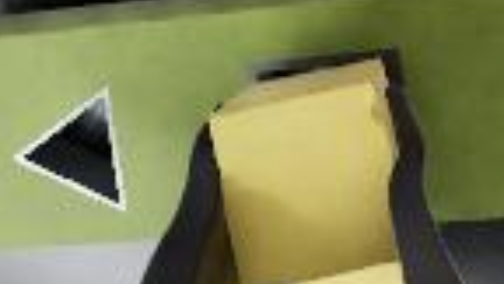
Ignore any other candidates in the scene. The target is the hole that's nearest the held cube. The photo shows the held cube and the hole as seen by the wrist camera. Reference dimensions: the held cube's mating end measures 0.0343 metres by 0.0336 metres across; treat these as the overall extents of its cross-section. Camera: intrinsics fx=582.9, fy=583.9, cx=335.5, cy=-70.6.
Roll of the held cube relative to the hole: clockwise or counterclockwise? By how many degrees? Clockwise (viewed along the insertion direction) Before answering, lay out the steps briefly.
Across its leading end, its midline runs from [264, 151] to [399, 124]
Matched to the hole, that would run from [263, 143] to [400, 131]
So it's rolled about 6° counterclockwise
Answer: 6° counterclockwise

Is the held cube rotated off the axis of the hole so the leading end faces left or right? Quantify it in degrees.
2° right

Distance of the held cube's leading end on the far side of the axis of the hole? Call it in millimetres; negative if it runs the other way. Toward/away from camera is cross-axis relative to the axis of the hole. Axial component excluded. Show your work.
Leading end at [331, 137], hole at [332, 131]
Gap along the axis ≈ 4.1 mm
Pushed straight in, it lands at [333, 130]
Its miss has a component of 1.1 px to the near side
Scale that way ≈ 3.82 px/mm
Offset = 1.1 / 3.82 = 0.3 mm
Answer: -0.3

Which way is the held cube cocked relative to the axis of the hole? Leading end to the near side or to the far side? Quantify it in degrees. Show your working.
Leading end at [331, 137]
30 mm back along its center line: [314, 179]
If it were straight, that would be at [314, 202]
The difference has a component of 21.1 px to the near side
At about 4.9 px/mm, that's 21.1 / 4.9 = 4.3 mm
Its back end leans asin(4.3 / 30) = 8° that way, so its leading end points to the far side
Answer: 8° to the far side

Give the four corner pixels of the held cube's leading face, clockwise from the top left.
[251, 84], [384, 56], [414, 193], [278, 219]

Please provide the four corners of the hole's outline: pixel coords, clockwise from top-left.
[256, 71], [393, 58], [410, 192], [274, 202]

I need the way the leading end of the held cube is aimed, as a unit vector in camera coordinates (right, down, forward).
[0.10, 0.08, 0.99]

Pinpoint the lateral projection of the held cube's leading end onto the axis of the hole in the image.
[330, 138]

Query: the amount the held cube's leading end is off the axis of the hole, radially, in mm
0.3
